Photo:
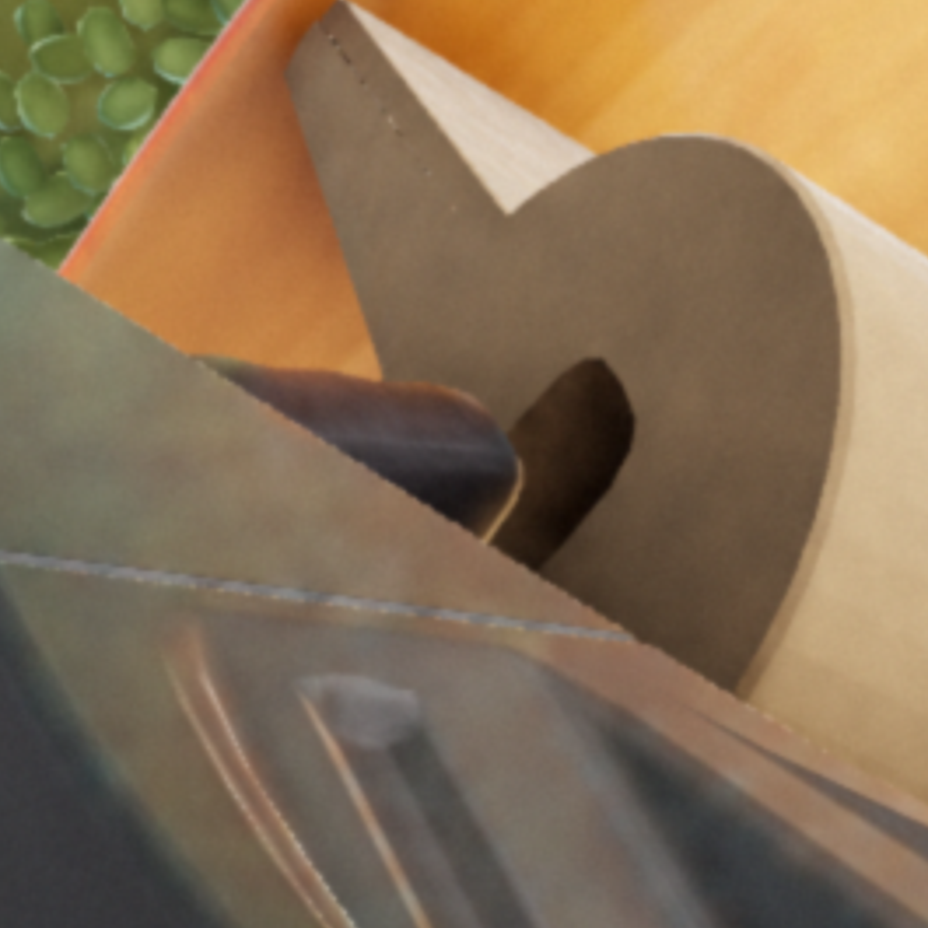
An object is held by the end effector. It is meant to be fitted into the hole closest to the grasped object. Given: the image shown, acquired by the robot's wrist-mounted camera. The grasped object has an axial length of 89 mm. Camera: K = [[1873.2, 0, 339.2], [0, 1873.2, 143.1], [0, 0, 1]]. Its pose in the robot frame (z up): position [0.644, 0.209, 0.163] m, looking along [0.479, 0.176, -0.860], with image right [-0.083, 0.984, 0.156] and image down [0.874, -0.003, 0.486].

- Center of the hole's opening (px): (537, 482)
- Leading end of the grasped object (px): (473, 503)
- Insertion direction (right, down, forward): [0.79, 0.46, 0.40]
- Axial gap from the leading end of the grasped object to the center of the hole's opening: 2.5 mm
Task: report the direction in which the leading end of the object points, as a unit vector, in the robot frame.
[0.44, 0.80, -0.41]
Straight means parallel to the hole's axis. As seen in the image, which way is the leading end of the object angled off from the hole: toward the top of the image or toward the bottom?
top
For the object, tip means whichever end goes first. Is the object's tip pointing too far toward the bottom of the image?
No
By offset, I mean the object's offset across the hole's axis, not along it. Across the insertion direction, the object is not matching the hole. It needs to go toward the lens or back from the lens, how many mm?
Toward the lens, 1.4 mm.
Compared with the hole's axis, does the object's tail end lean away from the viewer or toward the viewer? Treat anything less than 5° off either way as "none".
Toward
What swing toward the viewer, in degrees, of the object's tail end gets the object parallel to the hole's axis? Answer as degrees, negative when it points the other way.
-21
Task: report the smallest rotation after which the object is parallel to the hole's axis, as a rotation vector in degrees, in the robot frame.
[21, -13, -3]
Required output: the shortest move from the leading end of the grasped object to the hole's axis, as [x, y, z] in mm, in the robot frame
[-2.8, 1.7, -0.1]
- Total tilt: 24°
